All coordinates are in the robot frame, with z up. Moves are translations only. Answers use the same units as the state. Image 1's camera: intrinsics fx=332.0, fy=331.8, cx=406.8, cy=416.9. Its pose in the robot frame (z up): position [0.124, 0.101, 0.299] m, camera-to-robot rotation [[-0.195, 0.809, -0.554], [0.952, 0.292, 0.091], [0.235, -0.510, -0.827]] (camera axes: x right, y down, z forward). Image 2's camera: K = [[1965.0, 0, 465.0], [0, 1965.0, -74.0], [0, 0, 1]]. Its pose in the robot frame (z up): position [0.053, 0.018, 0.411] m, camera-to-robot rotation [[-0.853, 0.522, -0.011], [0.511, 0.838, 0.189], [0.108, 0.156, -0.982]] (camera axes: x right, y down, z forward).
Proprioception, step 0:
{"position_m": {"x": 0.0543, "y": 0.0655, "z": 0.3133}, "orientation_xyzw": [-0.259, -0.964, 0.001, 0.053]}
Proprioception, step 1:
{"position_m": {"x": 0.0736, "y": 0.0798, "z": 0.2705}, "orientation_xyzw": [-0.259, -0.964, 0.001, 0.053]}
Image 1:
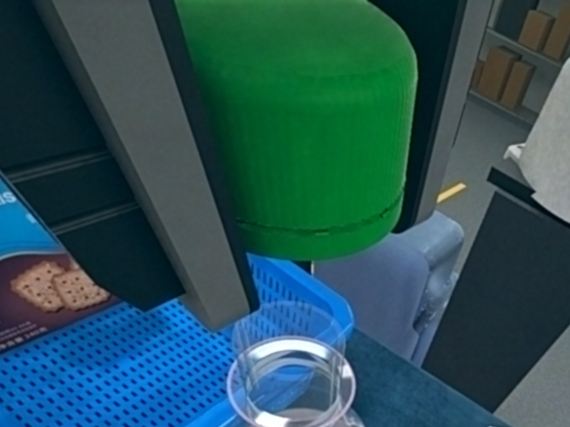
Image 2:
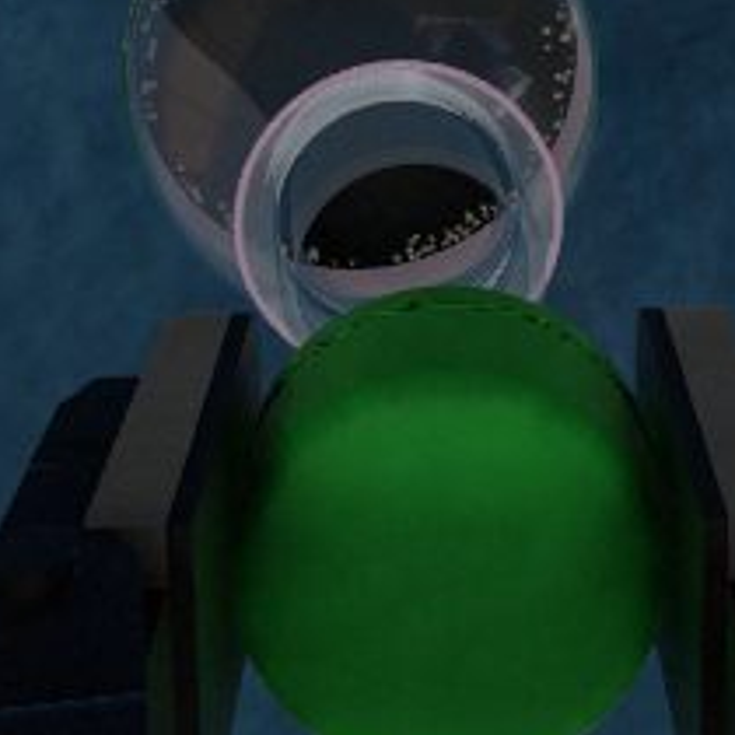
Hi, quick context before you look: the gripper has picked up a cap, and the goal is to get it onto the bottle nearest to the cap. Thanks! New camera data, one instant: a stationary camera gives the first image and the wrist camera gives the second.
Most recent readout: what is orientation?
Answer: [-0.259, -0.964, 0.001, 0.053]

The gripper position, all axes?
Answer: {"x": 0.0736, "y": 0.0798, "z": 0.2705}

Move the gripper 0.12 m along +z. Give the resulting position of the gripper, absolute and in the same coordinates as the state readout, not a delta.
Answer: {"x": 0.0736, "y": 0.0798, "z": 0.3905}
